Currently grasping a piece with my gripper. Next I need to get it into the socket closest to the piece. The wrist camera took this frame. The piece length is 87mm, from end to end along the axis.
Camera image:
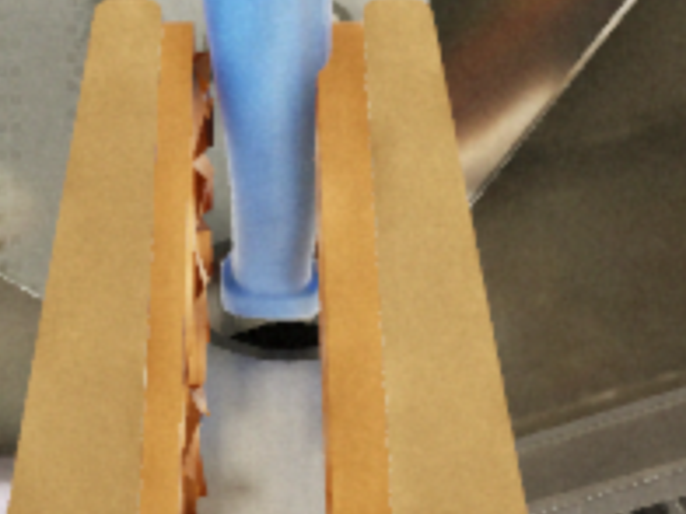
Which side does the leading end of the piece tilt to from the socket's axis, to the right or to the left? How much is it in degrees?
0°
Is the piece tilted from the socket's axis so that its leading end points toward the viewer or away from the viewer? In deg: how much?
Toward, 2°
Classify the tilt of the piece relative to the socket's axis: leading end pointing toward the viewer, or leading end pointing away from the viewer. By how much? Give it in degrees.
Toward, 2°
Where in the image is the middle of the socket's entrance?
(274, 290)
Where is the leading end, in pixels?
(271, 309)
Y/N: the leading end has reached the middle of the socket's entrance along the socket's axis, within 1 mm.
Yes
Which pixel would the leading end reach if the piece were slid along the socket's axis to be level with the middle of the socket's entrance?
(271, 311)
